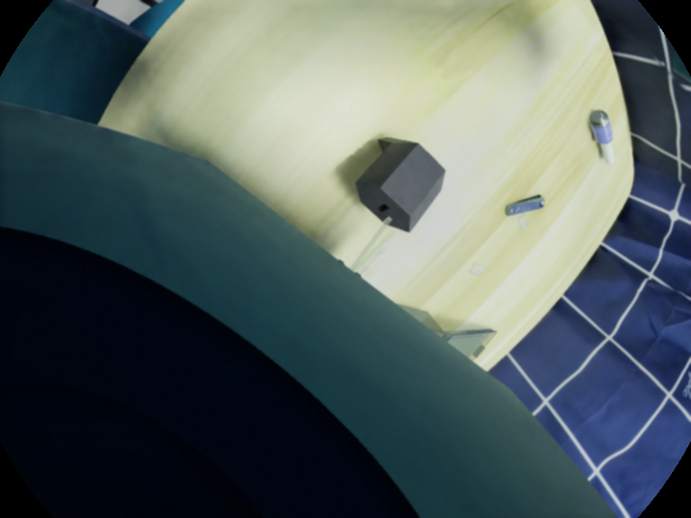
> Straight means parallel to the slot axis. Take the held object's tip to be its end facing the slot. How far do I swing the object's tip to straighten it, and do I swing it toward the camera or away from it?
8°, away from the camera
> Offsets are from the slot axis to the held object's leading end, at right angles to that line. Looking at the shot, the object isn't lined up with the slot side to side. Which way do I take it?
Left
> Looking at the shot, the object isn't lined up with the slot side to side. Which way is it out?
Right
